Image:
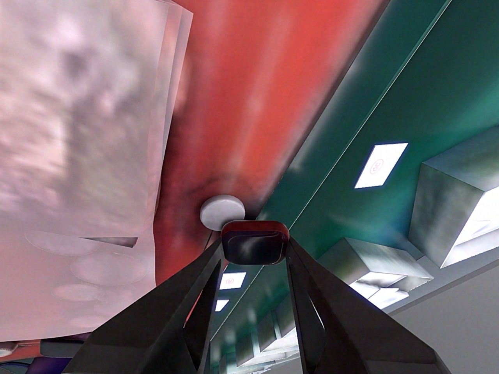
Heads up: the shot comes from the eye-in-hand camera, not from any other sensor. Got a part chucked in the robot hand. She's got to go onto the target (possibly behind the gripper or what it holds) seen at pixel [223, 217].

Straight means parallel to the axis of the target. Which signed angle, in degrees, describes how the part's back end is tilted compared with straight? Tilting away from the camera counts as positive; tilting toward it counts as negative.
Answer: -2°
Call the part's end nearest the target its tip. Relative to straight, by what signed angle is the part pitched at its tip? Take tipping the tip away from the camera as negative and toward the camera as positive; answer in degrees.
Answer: -2°
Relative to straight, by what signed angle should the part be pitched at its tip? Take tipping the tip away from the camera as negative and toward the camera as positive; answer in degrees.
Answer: +2°
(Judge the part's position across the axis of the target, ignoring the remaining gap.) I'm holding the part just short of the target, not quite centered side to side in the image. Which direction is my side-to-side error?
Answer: Rightward.
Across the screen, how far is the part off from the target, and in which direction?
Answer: 19 mm to the right
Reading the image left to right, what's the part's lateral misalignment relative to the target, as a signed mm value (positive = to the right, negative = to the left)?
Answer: +19 mm
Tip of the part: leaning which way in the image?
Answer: Right
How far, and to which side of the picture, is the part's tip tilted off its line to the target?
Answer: 11° to the right
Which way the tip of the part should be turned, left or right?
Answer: It should be turned to the left.
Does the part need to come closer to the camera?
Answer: Yes.
